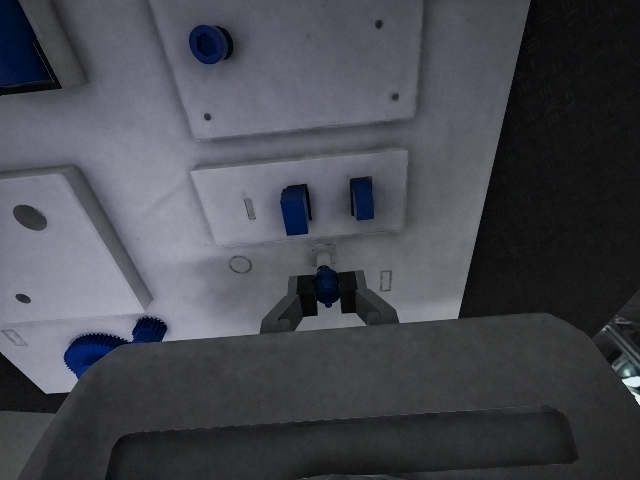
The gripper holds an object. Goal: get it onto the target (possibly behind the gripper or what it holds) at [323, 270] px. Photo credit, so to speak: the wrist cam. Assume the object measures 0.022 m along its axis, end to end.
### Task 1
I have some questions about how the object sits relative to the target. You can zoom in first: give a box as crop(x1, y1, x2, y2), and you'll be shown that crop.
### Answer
crop(280, 230, 380, 330)
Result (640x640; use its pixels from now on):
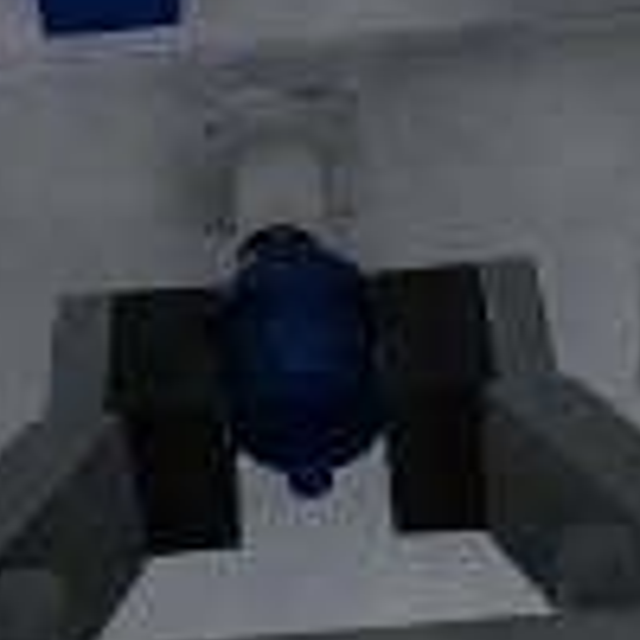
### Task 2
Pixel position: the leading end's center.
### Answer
[299, 305]
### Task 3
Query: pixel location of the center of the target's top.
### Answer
[280, 262]
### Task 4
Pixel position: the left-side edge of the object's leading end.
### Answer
[220, 309]
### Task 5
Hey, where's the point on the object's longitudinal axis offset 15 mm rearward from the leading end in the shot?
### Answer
[306, 423]
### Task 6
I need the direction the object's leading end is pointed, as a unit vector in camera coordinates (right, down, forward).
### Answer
[-0.02, -0.58, 0.81]
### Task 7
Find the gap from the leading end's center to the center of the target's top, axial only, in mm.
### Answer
11
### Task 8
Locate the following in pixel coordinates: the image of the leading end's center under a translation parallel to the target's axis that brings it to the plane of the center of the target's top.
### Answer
[296, 226]
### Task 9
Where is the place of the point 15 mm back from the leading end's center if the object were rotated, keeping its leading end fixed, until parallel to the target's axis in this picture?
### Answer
[305, 421]
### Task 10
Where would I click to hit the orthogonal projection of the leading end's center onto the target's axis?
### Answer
[283, 341]
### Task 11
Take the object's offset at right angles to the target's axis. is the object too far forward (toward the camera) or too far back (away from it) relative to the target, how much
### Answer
too far forward, 4 mm
